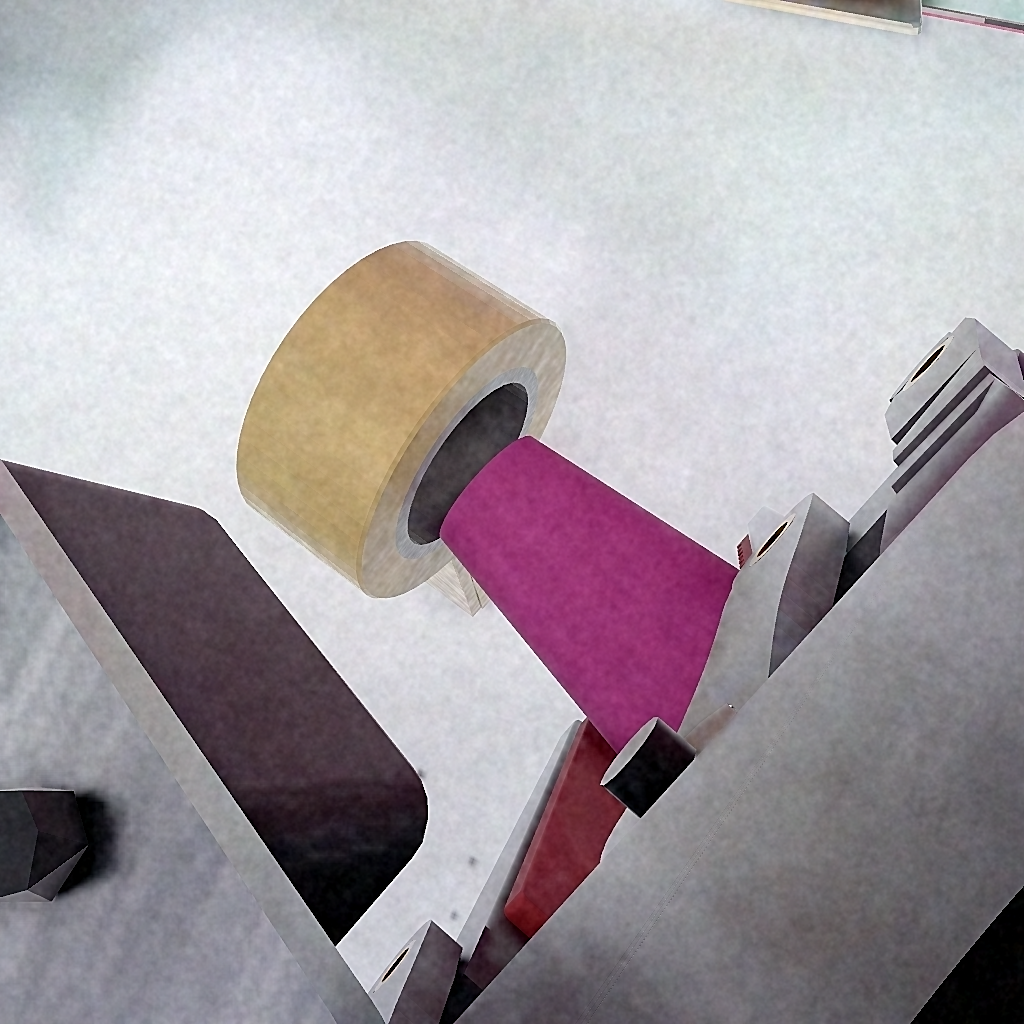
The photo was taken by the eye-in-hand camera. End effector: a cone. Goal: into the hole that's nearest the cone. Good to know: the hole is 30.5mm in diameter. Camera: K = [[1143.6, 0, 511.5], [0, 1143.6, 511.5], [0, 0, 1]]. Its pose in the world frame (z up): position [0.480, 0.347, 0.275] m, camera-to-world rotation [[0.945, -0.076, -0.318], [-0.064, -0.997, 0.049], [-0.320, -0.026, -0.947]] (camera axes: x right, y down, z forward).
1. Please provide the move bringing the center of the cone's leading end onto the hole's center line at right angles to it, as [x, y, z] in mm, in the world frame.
[0.7, 0.9, -2.0]
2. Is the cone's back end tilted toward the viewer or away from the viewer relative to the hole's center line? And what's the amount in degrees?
Away, 4°
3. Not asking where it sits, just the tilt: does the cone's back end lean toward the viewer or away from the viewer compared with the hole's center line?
Away
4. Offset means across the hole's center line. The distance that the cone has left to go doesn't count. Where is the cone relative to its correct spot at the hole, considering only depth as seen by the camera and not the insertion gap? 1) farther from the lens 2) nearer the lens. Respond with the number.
2
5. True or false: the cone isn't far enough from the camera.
True
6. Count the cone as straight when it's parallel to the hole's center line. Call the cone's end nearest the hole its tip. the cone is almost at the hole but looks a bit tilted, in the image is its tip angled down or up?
its tip is angled up.
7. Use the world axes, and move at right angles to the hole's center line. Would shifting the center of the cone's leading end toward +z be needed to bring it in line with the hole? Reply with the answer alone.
No
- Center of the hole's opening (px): [469, 465]
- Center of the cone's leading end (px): [486, 488]
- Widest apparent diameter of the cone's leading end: 139 px
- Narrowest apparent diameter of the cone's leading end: 32 px
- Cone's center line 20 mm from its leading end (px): [582, 571]
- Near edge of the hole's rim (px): [441, 445]
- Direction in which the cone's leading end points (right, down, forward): [-0.74, -0.65, 0.20]
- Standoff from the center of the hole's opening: 5.1 mm
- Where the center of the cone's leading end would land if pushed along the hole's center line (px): [461, 470]
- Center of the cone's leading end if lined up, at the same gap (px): [495, 482]
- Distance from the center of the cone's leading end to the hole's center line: 2.3 mm
